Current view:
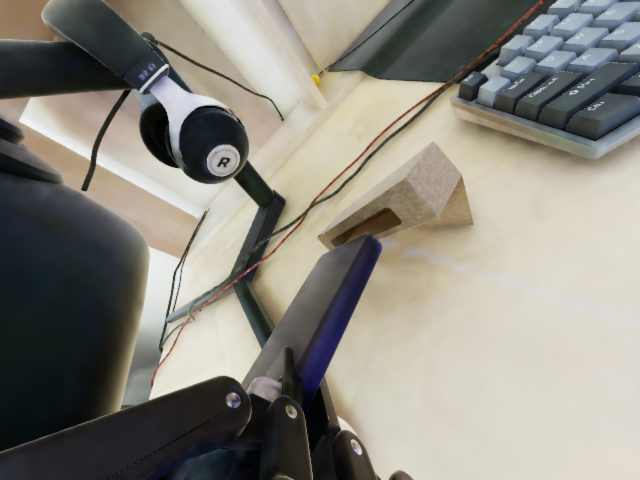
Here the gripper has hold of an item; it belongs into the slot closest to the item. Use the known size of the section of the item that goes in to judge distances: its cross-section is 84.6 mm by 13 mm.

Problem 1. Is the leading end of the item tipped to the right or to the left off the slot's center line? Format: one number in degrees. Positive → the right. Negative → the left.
-8
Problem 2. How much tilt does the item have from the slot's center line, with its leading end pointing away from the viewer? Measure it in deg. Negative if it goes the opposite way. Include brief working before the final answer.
If it were straight, the item would be seen about 61° from end-on
It's seen about 65° from end-on
Its back end leans 65 - 61 = 4° away from the viewer, so its leading end points toward the viewer
Answer: -4
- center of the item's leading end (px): (346, 248)
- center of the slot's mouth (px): (357, 233)
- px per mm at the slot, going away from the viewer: 0.7
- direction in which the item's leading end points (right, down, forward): [0.50, -0.77, 0.40]
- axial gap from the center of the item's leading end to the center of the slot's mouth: 16.2 mm
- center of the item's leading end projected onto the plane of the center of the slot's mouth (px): (357, 234)
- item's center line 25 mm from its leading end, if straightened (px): (327, 272)
